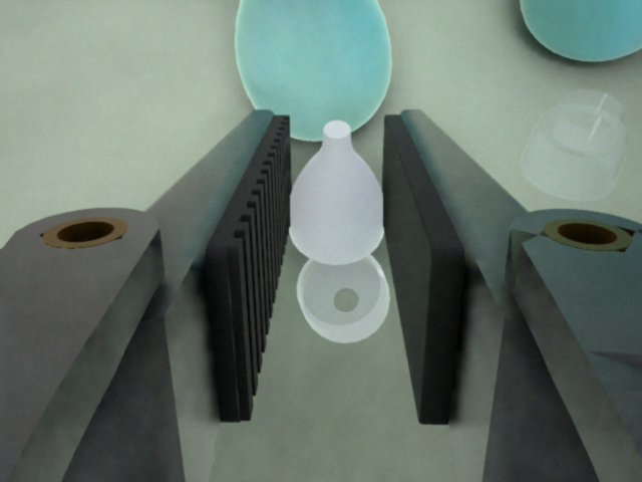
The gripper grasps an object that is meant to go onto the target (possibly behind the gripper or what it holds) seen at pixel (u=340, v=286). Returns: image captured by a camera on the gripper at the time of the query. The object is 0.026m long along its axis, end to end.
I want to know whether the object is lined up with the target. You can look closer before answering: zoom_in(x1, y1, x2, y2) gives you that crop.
zoom_in(240, 100, 520, 380)
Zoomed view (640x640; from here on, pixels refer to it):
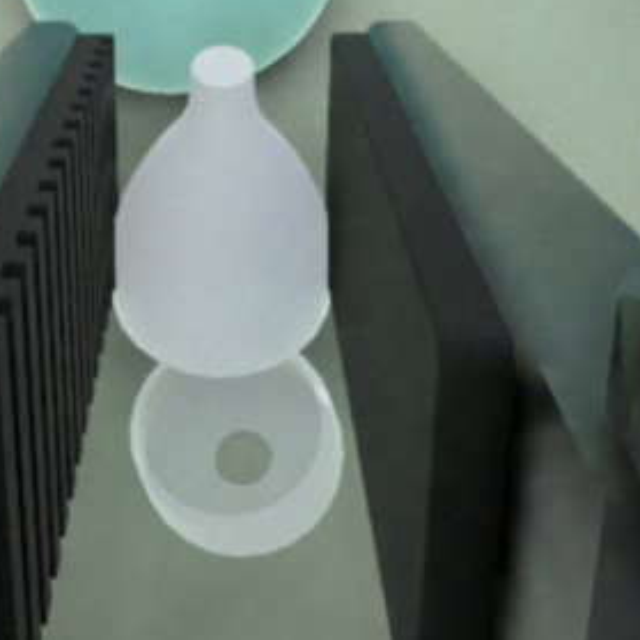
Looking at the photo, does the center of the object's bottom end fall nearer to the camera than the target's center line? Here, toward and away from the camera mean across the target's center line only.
no
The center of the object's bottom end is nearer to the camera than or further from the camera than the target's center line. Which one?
further
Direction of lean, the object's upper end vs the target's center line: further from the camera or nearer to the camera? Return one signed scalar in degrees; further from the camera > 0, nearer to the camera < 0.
+14
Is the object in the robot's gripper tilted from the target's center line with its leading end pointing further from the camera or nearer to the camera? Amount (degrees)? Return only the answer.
14° nearer
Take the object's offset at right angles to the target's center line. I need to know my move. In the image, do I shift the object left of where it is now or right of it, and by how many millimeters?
Left of it, 3.3 mm
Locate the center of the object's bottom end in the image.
[221, 288]
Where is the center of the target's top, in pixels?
[230, 425]
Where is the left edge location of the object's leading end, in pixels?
[113, 311]
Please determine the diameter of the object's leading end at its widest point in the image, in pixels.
221
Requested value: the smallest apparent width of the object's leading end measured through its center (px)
171
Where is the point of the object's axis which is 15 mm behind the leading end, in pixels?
[222, 170]
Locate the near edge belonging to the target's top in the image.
[263, 523]
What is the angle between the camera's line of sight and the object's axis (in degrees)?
39
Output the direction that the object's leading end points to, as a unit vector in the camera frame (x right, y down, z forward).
[0.01, 0.61, 0.79]
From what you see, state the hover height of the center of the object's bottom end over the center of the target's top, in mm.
9.0
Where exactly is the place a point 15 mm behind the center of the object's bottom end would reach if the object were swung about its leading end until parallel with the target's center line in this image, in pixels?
[198, 215]
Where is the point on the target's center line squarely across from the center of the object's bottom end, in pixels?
[218, 395]
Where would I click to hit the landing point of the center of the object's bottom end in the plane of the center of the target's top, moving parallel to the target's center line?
[232, 325]
